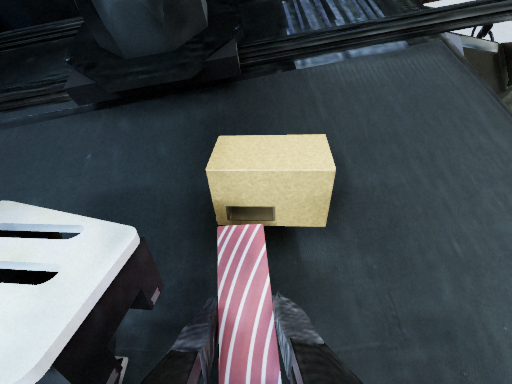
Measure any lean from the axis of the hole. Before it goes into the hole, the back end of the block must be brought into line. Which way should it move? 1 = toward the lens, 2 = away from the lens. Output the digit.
1
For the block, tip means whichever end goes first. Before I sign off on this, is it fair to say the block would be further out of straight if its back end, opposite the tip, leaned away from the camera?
Yes
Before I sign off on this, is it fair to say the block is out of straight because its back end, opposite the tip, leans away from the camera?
Yes
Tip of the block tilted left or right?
Left
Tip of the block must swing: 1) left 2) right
2
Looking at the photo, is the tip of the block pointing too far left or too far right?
It's pointing too far left.
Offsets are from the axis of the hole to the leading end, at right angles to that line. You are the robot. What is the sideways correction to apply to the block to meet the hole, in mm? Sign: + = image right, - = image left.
+4.8 mm
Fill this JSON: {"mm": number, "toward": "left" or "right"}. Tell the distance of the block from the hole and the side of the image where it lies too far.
{"mm": 4.8, "toward": "left"}
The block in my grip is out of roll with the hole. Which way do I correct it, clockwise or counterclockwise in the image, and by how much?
Counterclockwise, by 4°.
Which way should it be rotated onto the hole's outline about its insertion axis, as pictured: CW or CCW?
CCW
